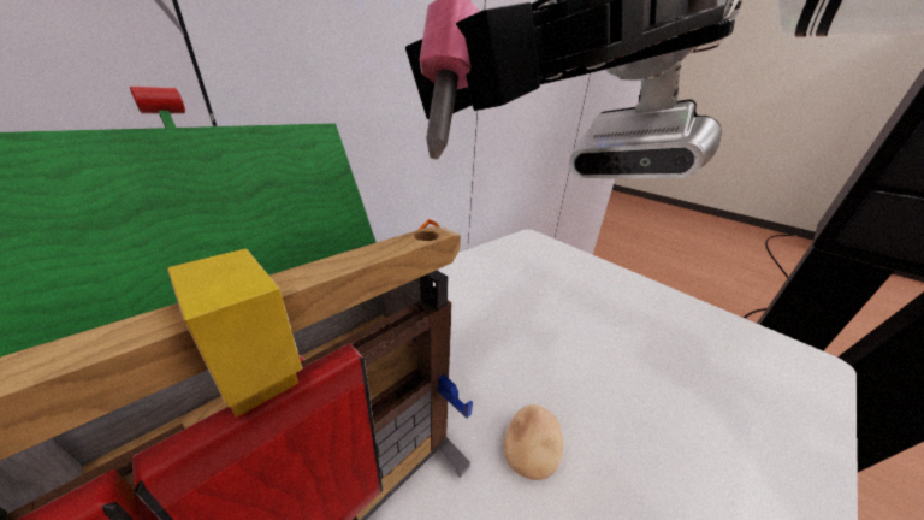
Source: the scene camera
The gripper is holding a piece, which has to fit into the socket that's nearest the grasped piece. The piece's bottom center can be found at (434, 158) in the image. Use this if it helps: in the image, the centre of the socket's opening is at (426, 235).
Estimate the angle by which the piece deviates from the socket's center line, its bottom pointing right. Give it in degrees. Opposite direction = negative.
-10

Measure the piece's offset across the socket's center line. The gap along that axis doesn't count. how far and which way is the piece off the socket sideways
2.0 mm right

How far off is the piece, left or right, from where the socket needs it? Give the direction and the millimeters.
2.0 mm right

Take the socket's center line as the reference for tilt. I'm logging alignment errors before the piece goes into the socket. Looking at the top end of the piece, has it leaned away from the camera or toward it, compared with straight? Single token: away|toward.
away

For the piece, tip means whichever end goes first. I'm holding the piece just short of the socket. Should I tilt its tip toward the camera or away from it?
Away from the camera.
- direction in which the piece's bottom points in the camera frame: [-0.17, 0.98, 0.08]
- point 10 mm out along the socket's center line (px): (425, 199)
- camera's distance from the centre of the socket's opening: 8.1 cm
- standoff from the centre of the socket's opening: 20.0 mm
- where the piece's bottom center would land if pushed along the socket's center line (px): (433, 236)
